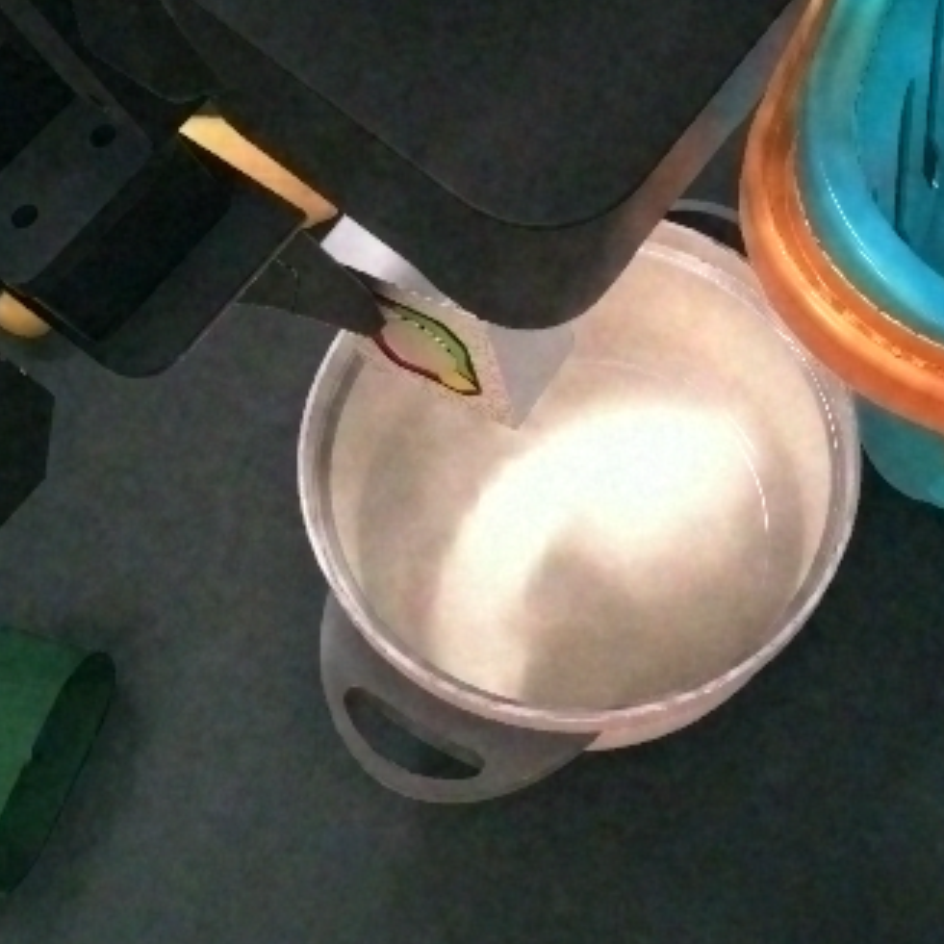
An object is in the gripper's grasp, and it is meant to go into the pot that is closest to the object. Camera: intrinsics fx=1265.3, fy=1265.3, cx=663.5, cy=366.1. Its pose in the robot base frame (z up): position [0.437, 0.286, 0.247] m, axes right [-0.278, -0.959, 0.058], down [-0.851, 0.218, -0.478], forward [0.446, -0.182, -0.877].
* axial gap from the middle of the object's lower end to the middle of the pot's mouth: 15 mm
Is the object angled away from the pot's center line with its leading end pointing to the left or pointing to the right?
right
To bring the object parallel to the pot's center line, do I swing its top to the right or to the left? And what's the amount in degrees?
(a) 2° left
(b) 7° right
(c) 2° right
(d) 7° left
b
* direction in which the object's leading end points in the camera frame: [0.08, 0.55, 0.83]
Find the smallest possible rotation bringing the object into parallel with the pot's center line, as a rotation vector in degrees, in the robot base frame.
[6, -7, 0]
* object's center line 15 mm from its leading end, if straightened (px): [463, 318]
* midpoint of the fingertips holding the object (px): [410, 256]
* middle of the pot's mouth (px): [583, 437]
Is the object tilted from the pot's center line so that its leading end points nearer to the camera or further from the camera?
nearer
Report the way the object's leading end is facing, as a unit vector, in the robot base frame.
[-0.12, -0.10, -0.99]
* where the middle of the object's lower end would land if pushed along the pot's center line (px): [475, 392]
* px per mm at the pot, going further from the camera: 4.4
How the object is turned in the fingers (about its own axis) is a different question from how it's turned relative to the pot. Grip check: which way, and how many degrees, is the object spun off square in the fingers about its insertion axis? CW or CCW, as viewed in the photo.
CCW 9°
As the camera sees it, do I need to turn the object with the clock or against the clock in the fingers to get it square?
with
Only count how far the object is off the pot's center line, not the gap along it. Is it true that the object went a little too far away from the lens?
Yes
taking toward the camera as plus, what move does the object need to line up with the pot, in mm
+12 mm
